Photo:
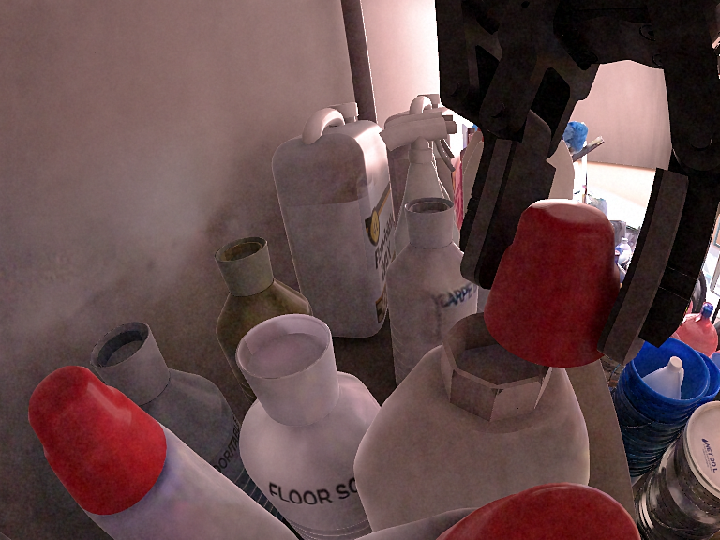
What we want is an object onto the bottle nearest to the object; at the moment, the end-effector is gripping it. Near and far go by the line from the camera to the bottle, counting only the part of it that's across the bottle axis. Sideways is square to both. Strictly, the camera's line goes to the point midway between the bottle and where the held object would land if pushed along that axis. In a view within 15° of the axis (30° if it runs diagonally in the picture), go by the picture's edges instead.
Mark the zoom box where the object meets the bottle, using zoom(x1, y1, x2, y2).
zoom(370, 170, 690, 490)
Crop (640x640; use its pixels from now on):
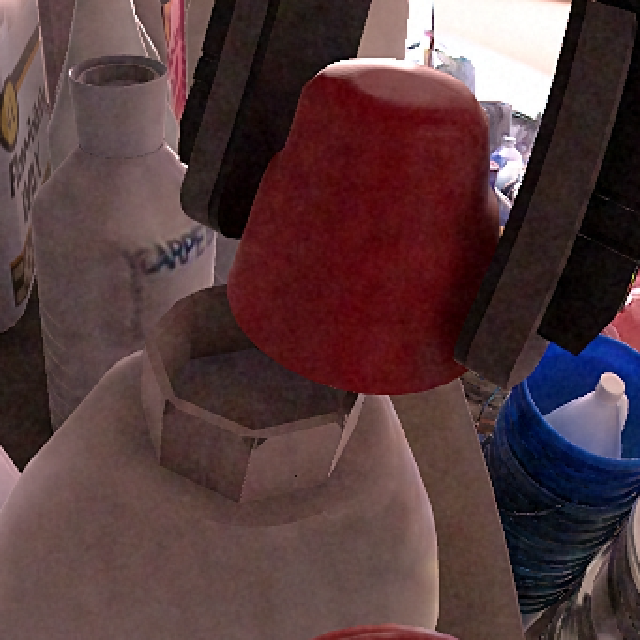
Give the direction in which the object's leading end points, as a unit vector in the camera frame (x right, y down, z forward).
[0.13, 0.86, 0.49]
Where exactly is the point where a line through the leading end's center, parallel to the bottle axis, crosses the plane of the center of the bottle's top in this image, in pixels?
(357, 317)
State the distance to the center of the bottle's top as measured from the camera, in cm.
8.4 cm
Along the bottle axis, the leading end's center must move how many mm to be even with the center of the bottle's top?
3 mm
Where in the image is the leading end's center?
(361, 298)
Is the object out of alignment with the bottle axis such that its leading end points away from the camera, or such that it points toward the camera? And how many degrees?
Away, 1°
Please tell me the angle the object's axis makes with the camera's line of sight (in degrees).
53°
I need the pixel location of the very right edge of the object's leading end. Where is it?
(490, 320)
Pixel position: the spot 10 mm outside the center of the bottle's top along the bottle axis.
(270, 281)
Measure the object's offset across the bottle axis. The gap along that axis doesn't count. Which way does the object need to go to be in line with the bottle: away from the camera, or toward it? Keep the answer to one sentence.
It needs to go toward the camera.
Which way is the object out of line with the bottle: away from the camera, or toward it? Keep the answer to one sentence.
It is out of line away from the camera.
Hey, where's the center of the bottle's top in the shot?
(260, 349)
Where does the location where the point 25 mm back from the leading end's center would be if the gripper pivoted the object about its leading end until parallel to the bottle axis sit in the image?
(393, 110)
